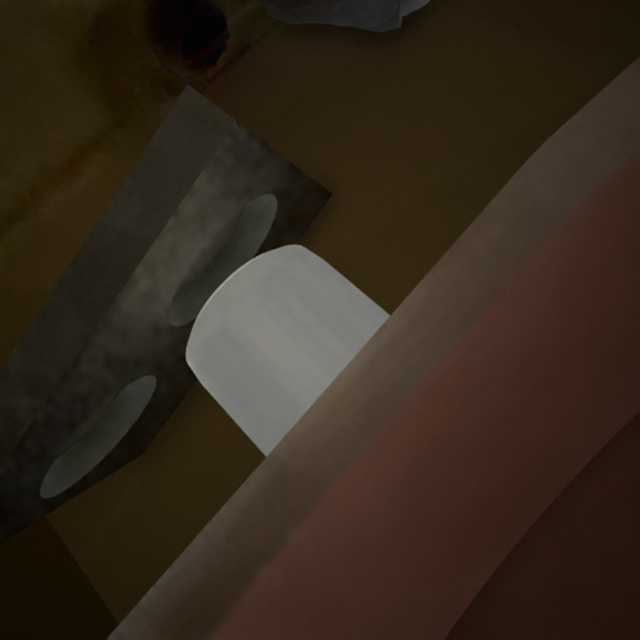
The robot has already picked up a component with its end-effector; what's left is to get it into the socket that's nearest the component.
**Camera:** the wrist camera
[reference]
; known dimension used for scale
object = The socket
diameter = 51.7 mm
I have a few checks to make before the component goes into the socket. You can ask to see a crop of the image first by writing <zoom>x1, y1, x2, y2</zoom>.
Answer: <zoom>60, 120, 400, 460</zoom>
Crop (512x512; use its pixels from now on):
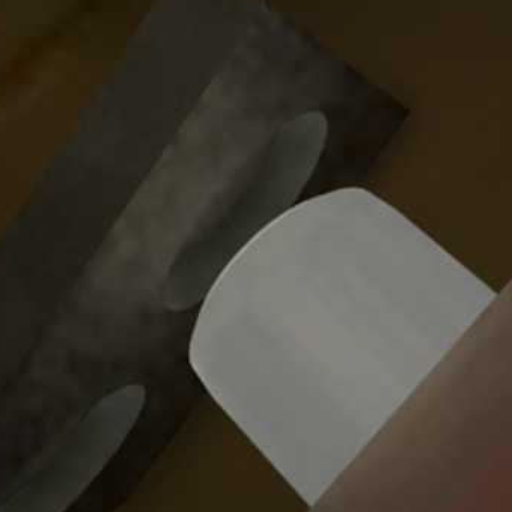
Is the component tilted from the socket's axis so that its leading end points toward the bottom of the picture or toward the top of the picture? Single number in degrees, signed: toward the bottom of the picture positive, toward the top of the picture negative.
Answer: -5
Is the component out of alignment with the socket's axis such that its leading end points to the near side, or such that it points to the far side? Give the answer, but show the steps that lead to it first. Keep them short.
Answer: If it were straight, the component would be seen about 78° from end-on
It's seen about 67° from end-on
Its back end leans 78 - 67 = 11° to the near side, so its leading end points to the far side
=> far side
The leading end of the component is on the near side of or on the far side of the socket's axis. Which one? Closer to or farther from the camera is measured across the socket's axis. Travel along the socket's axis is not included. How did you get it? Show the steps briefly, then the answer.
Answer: Leading end at [278, 275], socket at [249, 213]
Gap along the axis ≈ 15.3 mm
Pushed straight in, it lands at [218, 228]
Its miss has a component of 14.4 px to the near side
Scale that way ≈ 1.38 px/mm
Offset = 14.4 / 1.38 = 10.4 mm
=> near side
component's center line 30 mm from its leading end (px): [383, 378]
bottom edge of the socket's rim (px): [171, 310]
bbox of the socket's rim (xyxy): [163, 111, 326, 310]
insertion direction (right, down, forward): [-0.78, -0.61, 0.10]
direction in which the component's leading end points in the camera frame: [-0.70, -0.65, 0.30]
